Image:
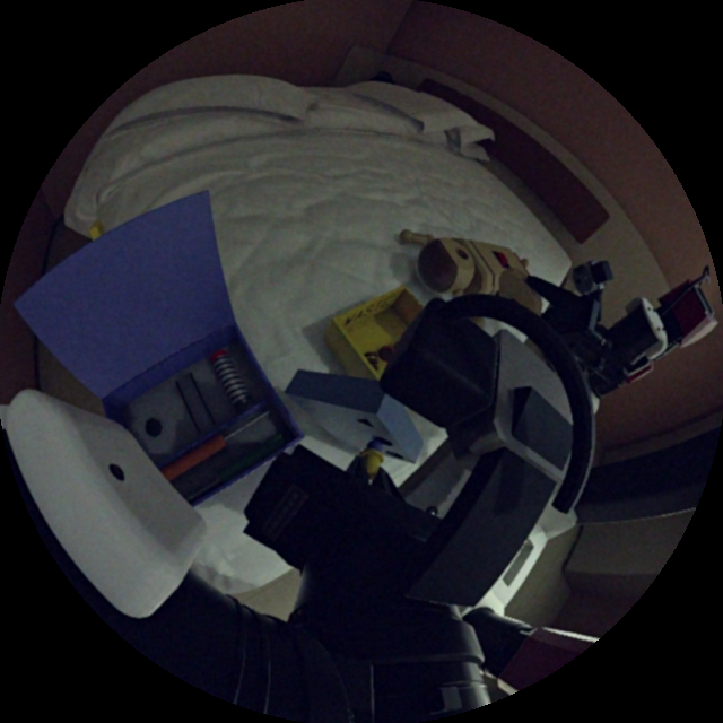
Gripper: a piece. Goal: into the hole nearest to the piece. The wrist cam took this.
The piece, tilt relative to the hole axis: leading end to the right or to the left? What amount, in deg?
7° left
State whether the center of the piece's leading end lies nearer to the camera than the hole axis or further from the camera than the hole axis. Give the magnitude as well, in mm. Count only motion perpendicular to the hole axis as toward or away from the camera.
Unclear from this view: somewhere between 22.0 mm nearer and 5.0 mm nearer. I'd look again from closer, or from another side.
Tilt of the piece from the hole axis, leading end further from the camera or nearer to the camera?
further
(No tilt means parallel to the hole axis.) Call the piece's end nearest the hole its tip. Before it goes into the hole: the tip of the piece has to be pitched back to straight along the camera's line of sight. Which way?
Toward the lens
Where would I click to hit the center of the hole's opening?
(382, 441)
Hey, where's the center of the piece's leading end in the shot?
(375, 443)
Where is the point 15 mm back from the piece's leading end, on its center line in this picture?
(371, 457)
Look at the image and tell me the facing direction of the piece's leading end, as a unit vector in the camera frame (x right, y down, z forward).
[0.24, -0.52, 0.82]
